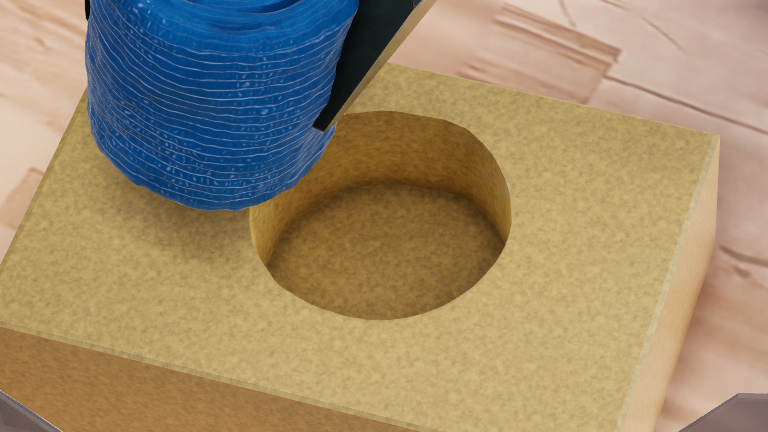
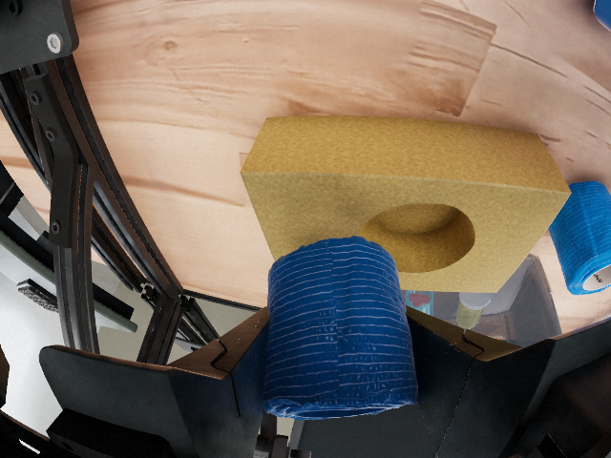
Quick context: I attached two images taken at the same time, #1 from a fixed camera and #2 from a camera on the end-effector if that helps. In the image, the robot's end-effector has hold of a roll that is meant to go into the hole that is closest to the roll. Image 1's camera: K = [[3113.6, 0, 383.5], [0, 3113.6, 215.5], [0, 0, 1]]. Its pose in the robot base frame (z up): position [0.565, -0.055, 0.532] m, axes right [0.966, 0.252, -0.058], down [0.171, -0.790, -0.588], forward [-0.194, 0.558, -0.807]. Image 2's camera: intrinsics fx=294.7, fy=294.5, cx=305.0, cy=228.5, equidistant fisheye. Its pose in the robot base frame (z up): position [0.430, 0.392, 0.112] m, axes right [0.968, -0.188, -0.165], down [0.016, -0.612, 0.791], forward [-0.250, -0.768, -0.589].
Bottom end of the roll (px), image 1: (210, 113)
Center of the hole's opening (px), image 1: (380, 210)
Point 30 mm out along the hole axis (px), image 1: (371, 117)
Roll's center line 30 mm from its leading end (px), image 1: (223, 18)
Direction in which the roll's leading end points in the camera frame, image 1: [-0.13, 0.57, 0.81]
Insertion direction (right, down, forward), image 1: [0.06, 0.59, 0.81]
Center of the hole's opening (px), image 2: (416, 243)
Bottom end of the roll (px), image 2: (331, 270)
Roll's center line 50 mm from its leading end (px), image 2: (339, 400)
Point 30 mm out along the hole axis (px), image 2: (419, 309)
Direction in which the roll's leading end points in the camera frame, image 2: [-0.01, -0.76, 0.65]
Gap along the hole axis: 16.8 mm
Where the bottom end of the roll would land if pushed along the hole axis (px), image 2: (336, 236)
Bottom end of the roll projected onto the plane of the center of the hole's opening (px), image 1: (219, 165)
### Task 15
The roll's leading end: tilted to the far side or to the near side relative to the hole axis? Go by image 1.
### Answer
Far side
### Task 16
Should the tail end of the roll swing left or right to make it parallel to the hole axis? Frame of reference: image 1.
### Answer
Left
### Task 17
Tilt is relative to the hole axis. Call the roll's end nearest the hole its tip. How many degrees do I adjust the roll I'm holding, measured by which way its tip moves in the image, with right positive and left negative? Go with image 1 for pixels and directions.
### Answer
10°
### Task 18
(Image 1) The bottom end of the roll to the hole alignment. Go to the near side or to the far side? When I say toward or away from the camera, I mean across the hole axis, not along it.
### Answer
Near side
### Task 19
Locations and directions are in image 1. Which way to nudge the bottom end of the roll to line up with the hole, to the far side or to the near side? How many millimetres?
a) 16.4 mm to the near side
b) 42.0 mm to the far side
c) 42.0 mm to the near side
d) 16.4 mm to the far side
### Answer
a
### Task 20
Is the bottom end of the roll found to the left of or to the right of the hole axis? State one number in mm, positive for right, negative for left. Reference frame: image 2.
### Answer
-34.5
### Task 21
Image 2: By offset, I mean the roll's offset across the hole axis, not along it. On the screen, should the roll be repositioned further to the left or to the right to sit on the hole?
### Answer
It should be repositioned further to the right.
